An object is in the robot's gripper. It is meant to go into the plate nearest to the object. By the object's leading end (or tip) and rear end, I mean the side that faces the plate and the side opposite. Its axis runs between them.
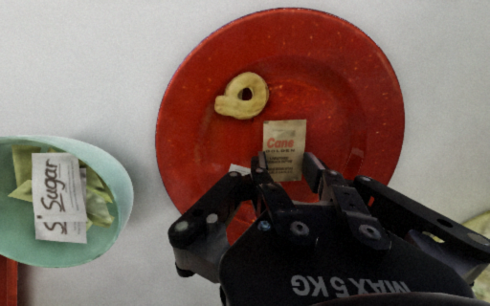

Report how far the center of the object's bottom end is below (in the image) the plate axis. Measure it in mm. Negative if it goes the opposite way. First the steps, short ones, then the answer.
Leading end at [283, 151], plate at [284, 157]
Gap along the axis ≈ 9.5 mm
Pushed straight in, it lands at [280, 149]
Its miss has a component of 8.1 px toward the top of the picture
Scale that way ≈ 0.92 px/mm
Offset = 8.1 / 0.92 = 8.8 mm
Answer: -8.8
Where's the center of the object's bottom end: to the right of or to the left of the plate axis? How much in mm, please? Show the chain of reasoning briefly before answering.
Leading end at [283, 151], plate at [284, 157]
Gap along the axis ≈ 9.5 mm
Pushed straight in, it lands at [280, 149]
Its miss has a component of 5.1 px to the left
Scale that way ≈ 0.94 px/mm
Offset = 5.1 / 0.94 = 5.4 mm
Answer: left, 5.4 mm
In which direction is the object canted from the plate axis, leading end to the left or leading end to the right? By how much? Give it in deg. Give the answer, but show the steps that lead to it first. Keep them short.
Leading end at [283, 151]
10 mm back along its center line: [284, 154]
If it were straight, that would be at [286, 154]
The difference has a component of 1.4 px to the left
At about 1.07 px/mm, that's 1.4 / 1.07 = 1.3 mm
Its rear end leans asin(1.3 / 10) = 7° that way, so its leading end points to the right
Answer: right, 7 degrees
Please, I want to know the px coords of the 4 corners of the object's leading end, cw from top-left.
[263, 119], [306, 119], [301, 182], [261, 180]
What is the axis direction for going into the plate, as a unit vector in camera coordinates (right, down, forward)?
[-0.08, -0.27, 0.96]
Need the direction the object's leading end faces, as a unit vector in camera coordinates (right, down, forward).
[0.06, -0.23, 0.97]
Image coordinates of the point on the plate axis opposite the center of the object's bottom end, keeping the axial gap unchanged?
[287, 160]
